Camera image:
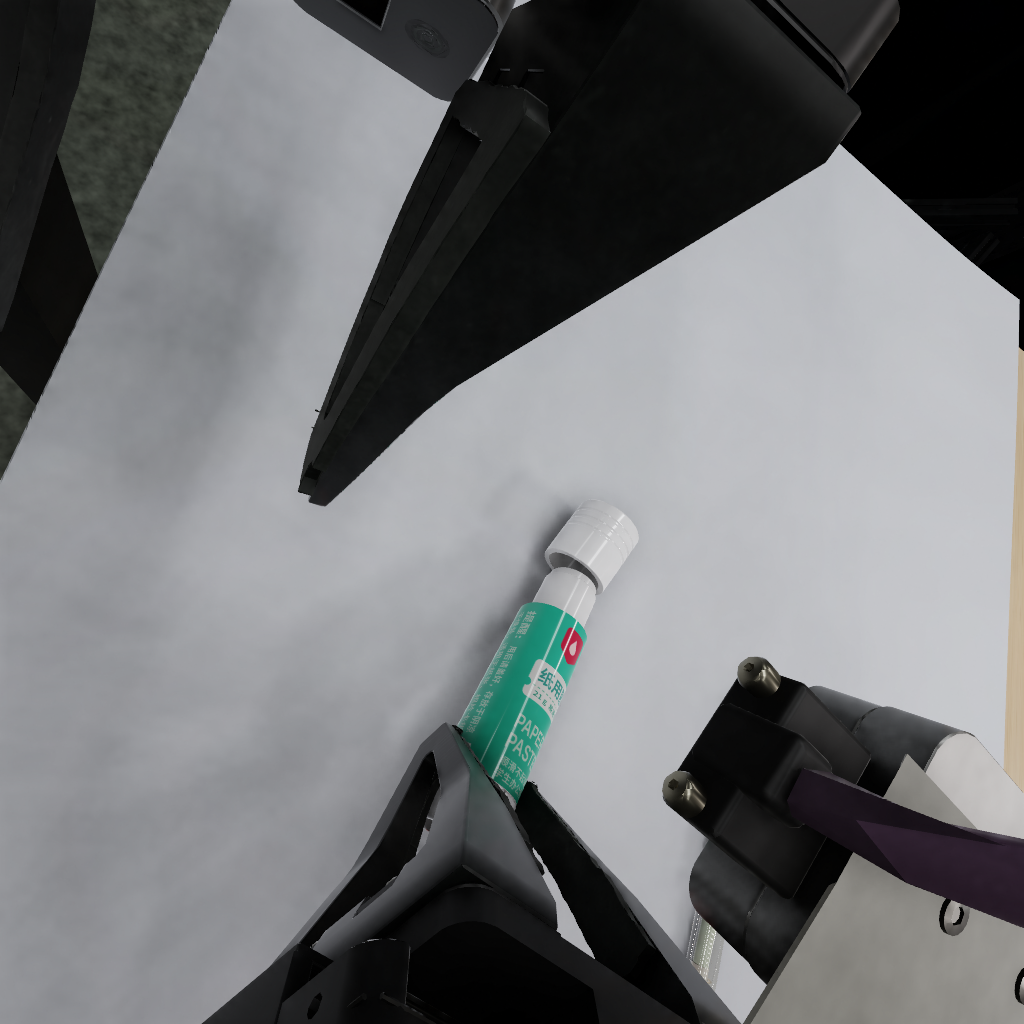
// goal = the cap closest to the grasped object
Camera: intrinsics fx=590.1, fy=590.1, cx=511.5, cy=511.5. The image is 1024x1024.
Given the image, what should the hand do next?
Tilt the grasped object's back end 8° left and 13° farther from the camera, pivoting on its leading end. Shift the grasped object 2.3 mm left and 0.5 mm closer to the camera. Then slide it straight in.
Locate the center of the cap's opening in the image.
(573, 572)
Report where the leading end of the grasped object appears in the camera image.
(572, 583)
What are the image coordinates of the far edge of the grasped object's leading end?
(565, 595)
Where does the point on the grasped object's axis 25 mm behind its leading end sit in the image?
(545, 640)
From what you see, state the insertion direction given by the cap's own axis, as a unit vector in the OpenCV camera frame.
[0.58, -0.71, 0.40]
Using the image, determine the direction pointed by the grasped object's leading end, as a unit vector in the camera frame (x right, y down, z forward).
[0.42, -0.67, 0.61]
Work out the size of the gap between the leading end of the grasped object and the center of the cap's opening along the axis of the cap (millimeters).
3.5
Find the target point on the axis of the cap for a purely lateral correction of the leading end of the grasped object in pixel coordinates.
(567, 579)
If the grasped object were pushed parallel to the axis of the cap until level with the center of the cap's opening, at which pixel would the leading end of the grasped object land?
(578, 576)
